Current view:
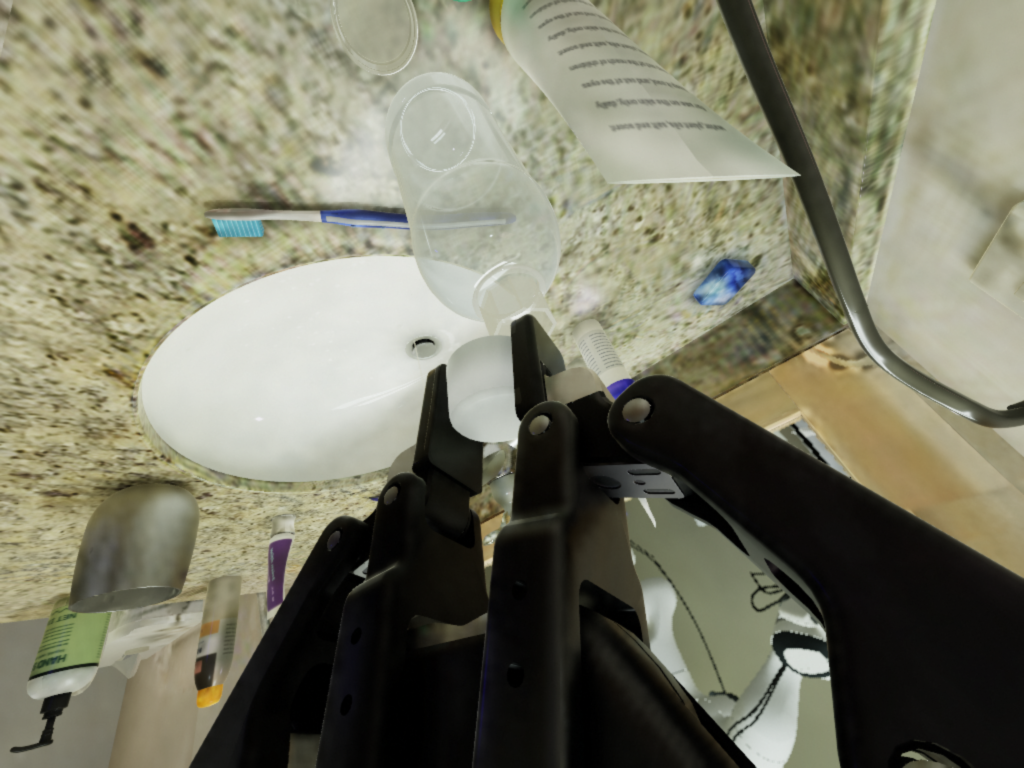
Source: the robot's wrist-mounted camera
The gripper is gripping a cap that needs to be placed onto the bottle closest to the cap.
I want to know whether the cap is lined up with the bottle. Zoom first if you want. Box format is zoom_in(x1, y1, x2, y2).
zoom_in(350, 270, 600, 520)
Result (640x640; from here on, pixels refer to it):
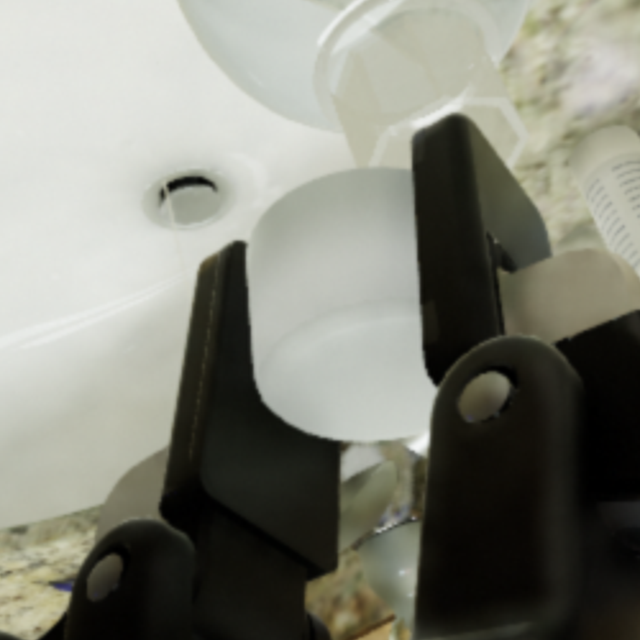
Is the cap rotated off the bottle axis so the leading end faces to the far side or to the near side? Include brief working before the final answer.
If it were straight, the cap would be seen about 55° from end-on
It's seen about 50° from end-on
Its rear end leans 55 - 50 = 5° to the near side, so its leading end points to the far side
So: far side
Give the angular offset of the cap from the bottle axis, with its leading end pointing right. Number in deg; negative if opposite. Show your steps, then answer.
Leading end at (366, 251)
10 mm back along its center line: (376, 317)
If it were straight, that would be at (388, 318)
The difference has a component of 11.0 px left
At about 8.63 px/mm, that's 11.0 / 8.63 = 1.3 mm
Its rear end leans asin(1.3 / 10) = 7° that way, so its leading end points right
So: 7
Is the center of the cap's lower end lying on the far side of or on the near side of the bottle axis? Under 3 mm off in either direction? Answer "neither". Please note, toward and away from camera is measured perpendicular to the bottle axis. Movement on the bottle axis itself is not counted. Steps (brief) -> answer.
Leading end at (366, 251), bottle at (447, 159)
Gap along the axis ≈ 14.3 mm
Pushed straight on, it lands at (338, 166)
Its miss has a component of 32.2 px to the near side
Scale that way ≈ 4.88 px/mm
Offset = 32.2 / 4.88 = 6.6 mm
So: near side
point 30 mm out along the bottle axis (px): (523, 343)
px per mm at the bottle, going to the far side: 4.7
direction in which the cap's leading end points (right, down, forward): [-0.14, -0.78, 0.61]
